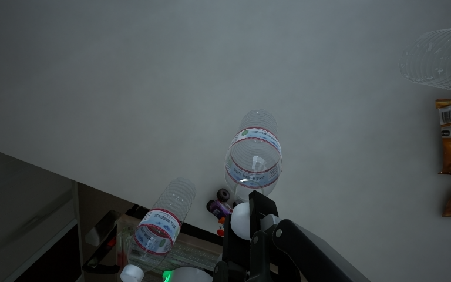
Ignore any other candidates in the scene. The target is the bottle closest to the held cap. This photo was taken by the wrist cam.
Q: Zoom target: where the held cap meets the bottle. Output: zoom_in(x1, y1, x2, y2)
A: zoom_in(220, 160, 320, 260)
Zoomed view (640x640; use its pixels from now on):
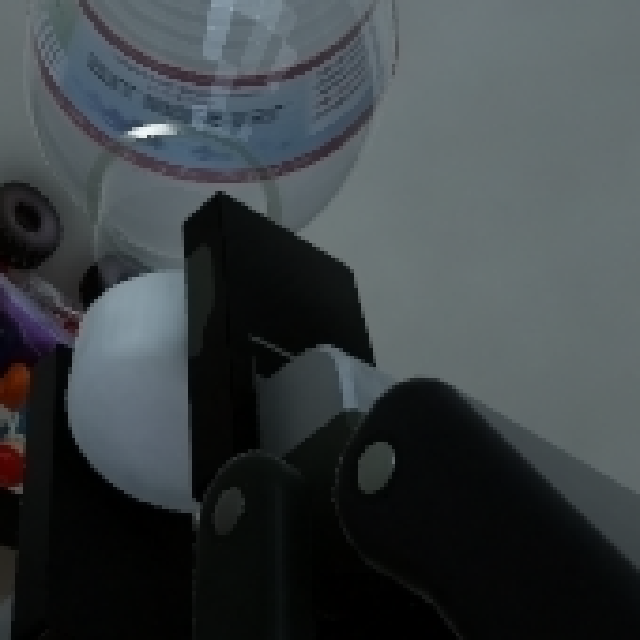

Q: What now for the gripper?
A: Move the held cap 3 mm to the left and 3 mm nearer to the camera. Then guide it straight on.
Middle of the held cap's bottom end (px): (189, 359)
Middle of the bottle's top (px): (175, 255)
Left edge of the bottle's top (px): (92, 241)
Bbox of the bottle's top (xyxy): [93, 187, 260, 319]
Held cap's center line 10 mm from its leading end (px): (182, 421)
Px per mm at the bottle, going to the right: 7.5
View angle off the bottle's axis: 41°
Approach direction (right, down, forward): [0.19, -0.41, 0.89]

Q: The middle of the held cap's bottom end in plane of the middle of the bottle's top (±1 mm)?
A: No
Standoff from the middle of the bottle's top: 15 mm
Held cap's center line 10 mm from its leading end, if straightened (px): (183, 423)
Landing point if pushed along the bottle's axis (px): (199, 275)
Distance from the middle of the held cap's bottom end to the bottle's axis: 4 mm
